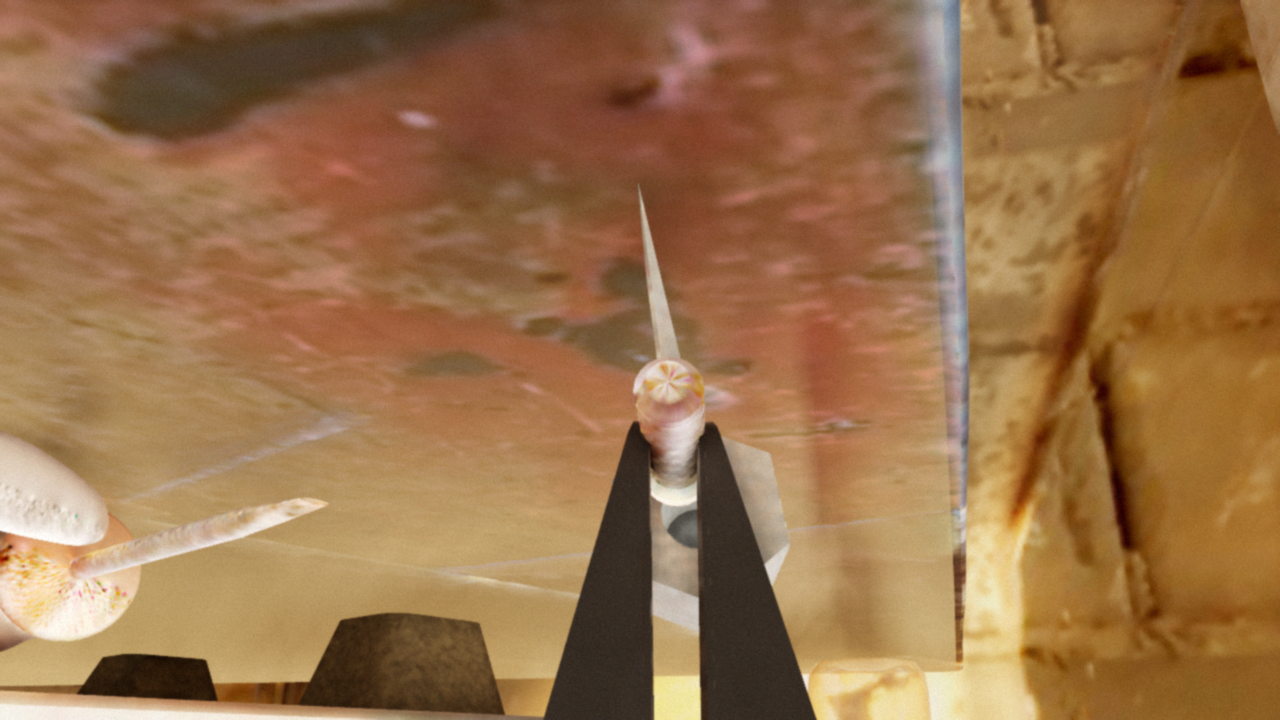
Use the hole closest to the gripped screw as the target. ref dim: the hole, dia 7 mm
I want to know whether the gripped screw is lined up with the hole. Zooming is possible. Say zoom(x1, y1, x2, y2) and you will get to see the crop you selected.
zoom(550, 360, 810, 620)
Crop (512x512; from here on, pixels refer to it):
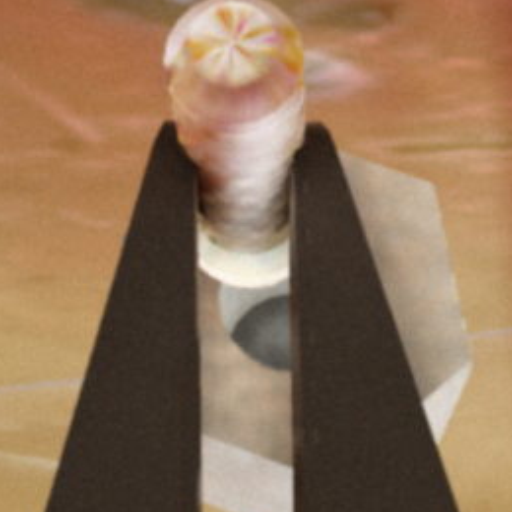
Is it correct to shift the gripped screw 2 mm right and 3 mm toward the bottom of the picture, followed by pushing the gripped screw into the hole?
Yes. It's already straight, so go ahead.
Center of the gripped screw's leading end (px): [251, 227]
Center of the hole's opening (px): [294, 296]
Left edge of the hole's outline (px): [218, 297]
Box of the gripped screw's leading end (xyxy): [182, 161, 320, 294]
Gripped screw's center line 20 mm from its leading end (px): [235, 77]
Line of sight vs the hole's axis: 13 degrees
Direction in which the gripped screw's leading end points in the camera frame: [0.06, 0.38, 0.92]
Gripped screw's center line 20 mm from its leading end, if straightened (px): [244, 83]
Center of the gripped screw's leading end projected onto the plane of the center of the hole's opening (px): [251, 239]
